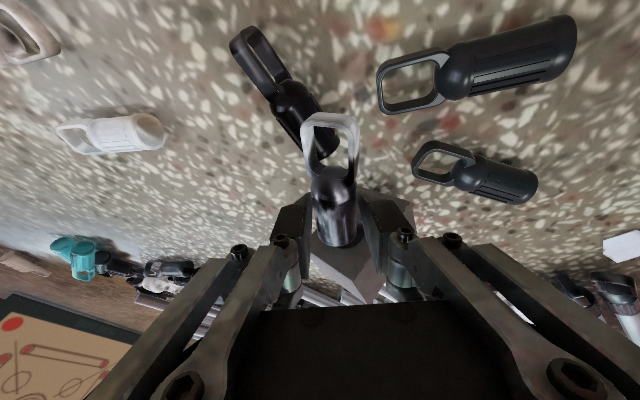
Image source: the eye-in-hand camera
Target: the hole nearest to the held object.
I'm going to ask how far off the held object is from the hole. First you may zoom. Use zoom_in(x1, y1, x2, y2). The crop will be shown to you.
zoom_in(160, 60, 400, 300)
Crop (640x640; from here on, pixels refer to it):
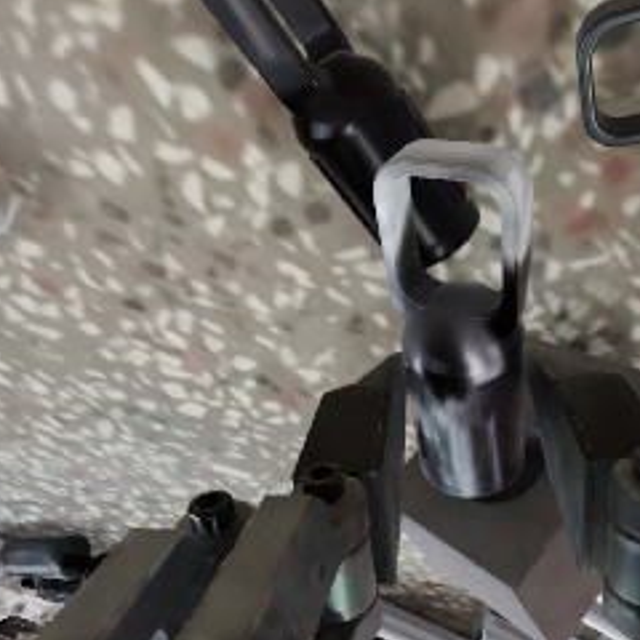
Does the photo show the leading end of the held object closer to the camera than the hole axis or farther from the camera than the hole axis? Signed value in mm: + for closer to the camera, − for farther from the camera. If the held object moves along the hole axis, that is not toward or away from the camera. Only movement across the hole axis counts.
6
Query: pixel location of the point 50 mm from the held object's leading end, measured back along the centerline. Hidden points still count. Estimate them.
(461, 300)
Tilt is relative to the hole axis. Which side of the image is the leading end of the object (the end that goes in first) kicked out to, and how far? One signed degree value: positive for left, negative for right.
17°
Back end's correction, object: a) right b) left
b
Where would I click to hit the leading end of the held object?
(471, 455)
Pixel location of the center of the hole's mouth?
(498, 459)
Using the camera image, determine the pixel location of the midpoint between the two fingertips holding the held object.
(464, 360)
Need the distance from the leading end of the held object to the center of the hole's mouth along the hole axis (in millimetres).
14 mm
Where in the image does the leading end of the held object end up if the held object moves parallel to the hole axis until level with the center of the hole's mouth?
(488, 483)
